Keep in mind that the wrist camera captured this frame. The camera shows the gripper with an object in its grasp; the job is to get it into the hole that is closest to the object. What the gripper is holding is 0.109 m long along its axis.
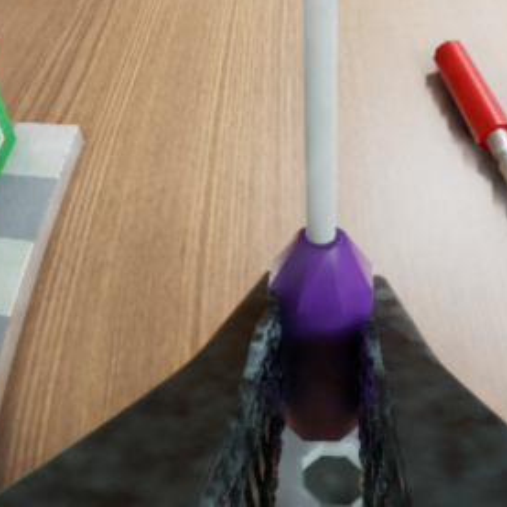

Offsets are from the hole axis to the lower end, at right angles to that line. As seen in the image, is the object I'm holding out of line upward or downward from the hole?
upward

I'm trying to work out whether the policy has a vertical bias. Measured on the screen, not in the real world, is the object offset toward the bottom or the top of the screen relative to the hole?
Top

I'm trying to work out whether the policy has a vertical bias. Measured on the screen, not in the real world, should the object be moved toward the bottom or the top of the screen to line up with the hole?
Bottom

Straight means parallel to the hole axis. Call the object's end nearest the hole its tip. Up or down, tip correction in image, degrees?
Up 15°

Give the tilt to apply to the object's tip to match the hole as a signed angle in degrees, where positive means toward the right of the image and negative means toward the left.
-3°

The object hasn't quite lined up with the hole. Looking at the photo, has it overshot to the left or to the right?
It has overshot to the left.

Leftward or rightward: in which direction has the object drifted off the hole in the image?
Leftward
